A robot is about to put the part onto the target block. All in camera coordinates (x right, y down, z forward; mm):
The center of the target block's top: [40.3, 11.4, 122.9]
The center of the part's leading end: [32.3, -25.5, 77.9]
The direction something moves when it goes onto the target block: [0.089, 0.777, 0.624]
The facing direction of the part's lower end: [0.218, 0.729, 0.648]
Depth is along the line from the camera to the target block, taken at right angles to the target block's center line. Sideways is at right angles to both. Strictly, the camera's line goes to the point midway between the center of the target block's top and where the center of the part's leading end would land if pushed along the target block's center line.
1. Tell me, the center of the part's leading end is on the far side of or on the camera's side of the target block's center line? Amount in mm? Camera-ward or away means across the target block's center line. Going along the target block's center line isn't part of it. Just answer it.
12 mm to the camera's side
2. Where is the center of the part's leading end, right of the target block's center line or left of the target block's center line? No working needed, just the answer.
right
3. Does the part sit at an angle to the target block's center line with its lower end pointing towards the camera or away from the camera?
away
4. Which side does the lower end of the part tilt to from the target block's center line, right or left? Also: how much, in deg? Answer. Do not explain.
6.0° right
